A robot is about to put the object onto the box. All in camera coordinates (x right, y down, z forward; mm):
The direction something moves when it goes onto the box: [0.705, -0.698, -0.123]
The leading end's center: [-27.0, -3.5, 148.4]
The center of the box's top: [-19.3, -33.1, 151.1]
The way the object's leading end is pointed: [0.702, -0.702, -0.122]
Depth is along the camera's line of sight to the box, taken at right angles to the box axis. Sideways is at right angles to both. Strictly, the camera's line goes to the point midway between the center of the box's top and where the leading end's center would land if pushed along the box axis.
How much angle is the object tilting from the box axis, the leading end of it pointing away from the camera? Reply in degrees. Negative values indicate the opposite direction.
0
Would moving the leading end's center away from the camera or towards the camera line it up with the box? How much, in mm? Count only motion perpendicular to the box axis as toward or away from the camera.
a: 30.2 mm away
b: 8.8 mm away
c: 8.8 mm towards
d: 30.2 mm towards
b
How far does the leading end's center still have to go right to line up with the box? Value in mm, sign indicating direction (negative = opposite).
-14.1
